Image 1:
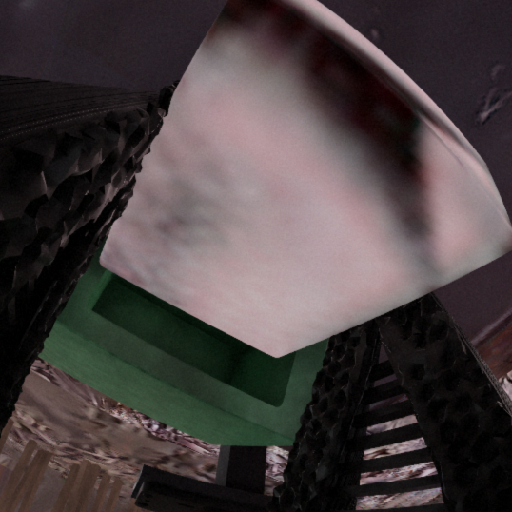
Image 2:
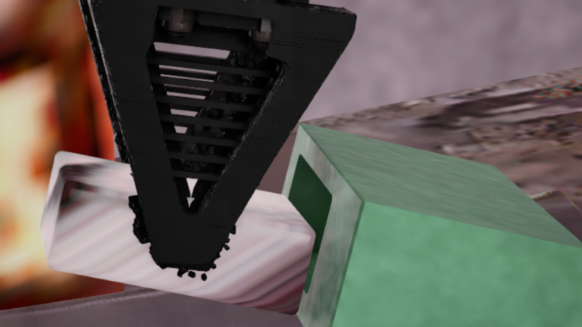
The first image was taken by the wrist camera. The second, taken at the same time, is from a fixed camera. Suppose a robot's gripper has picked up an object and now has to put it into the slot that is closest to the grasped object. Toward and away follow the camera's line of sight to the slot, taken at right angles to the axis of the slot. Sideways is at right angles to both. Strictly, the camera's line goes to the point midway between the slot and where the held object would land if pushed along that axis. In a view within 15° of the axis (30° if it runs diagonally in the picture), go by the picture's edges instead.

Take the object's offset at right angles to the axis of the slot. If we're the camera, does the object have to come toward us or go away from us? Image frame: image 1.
toward us
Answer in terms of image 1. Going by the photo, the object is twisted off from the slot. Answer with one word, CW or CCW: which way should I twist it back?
CW
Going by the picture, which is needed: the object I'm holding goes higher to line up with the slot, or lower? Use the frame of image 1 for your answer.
lower
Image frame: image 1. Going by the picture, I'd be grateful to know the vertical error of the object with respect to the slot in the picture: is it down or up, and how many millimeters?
Up, 8.0 mm
